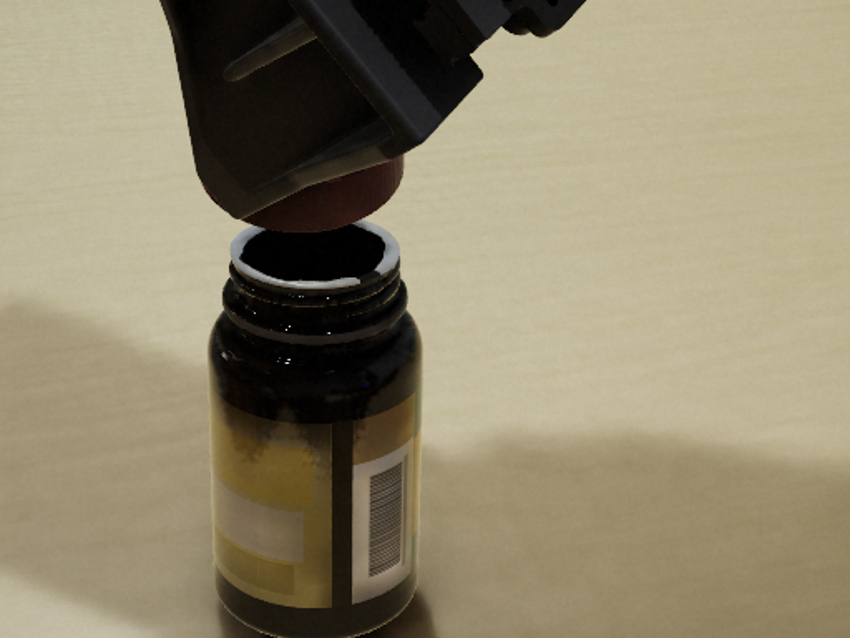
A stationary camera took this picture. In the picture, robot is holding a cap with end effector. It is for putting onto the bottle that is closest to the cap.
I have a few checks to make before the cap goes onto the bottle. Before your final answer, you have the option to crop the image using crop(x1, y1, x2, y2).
crop(30, 0, 490, 460)
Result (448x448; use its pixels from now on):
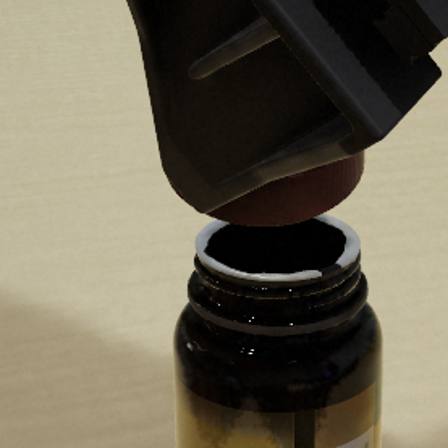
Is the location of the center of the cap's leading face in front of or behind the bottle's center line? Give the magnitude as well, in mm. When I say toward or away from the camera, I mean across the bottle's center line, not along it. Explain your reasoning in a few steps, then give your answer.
Leading end at [264, 159], bottle at [277, 241]
Gap along the axis ≈ 27.3 mm
Pushed straight on, it lands at [265, 279]
Its miss has a component of 38.7 px toward the viewer
Scale that way ≈ 2.08 px/mm
Offset = 38.7 / 2.08 = 18.6 mm
=> in front, 18.6 mm
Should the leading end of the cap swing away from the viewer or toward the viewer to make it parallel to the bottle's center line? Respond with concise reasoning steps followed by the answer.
If it were straight, the cap would be seen about 67° from end-on
It's seen about 50° from end-on
Its top leans 67 - 50 = 17° toward the viewer, so its leading end points away from the viewer
=> toward
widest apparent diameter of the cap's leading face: 200 px
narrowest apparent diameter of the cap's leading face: 129 px
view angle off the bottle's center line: 64 degrees
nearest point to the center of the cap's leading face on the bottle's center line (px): [277, 124]
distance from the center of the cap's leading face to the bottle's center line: 18.8 mm
